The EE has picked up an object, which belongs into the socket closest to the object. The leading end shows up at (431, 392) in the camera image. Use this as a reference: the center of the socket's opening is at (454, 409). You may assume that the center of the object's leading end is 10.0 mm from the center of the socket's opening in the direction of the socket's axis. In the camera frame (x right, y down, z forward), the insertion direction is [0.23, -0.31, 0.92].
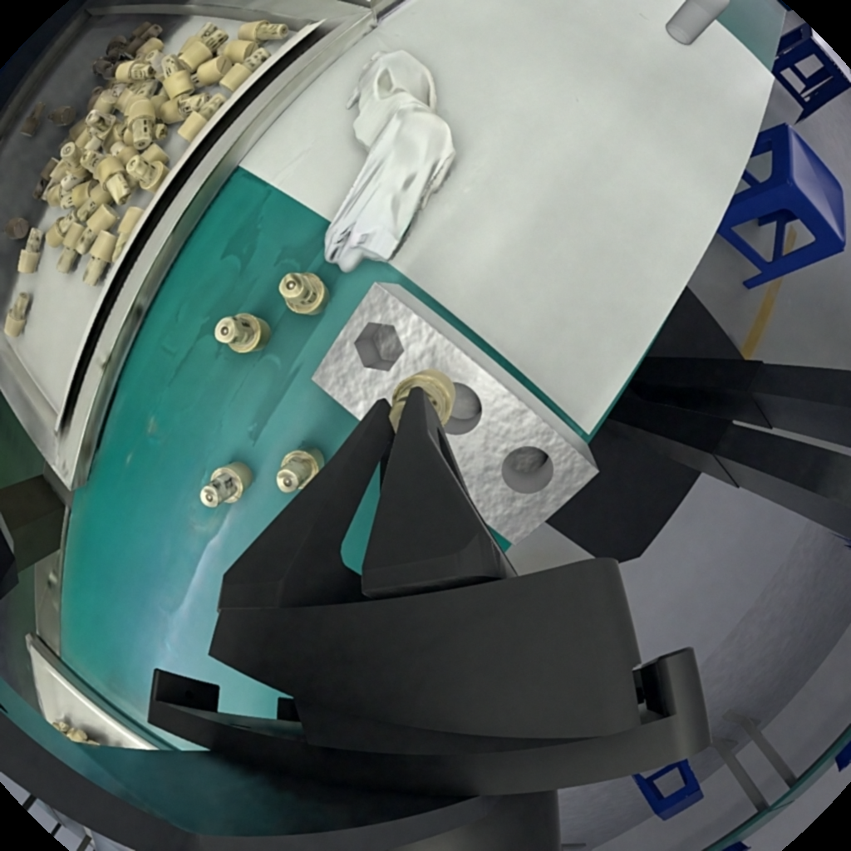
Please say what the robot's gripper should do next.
Shift the object 8 mm to the right and 9 mm toward the bottom of the picture. Then guide it straight in.
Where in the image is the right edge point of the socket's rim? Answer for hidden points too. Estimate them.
(482, 411)
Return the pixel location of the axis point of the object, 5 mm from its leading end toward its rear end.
(429, 395)
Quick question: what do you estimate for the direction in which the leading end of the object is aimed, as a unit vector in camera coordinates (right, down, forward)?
[0.22, -0.33, 0.92]
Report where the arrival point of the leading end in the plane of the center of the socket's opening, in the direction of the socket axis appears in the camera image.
(436, 387)
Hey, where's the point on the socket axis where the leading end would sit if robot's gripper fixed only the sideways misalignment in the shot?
(450, 415)
